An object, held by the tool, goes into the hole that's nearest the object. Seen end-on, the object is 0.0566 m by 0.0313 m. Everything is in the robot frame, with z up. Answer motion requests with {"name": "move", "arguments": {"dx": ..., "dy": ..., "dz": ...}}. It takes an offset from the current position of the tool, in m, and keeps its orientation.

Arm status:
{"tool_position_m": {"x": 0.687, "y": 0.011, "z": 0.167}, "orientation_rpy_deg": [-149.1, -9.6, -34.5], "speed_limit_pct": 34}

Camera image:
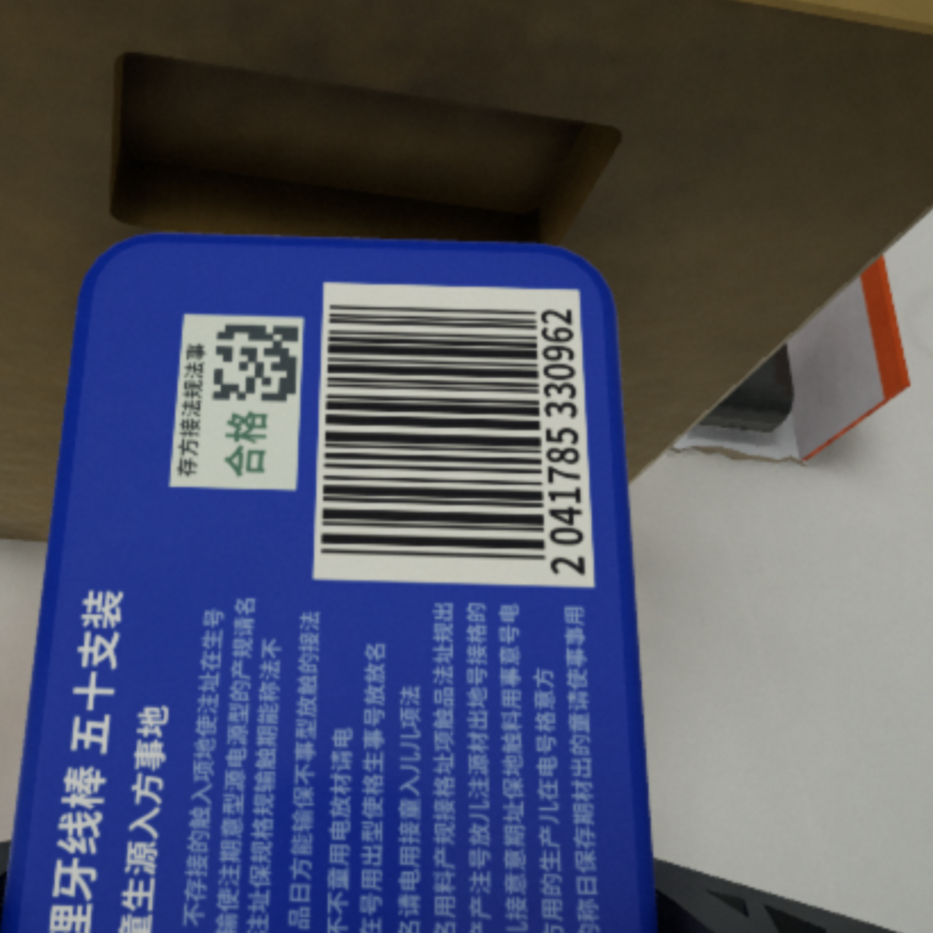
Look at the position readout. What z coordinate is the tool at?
0.167 m
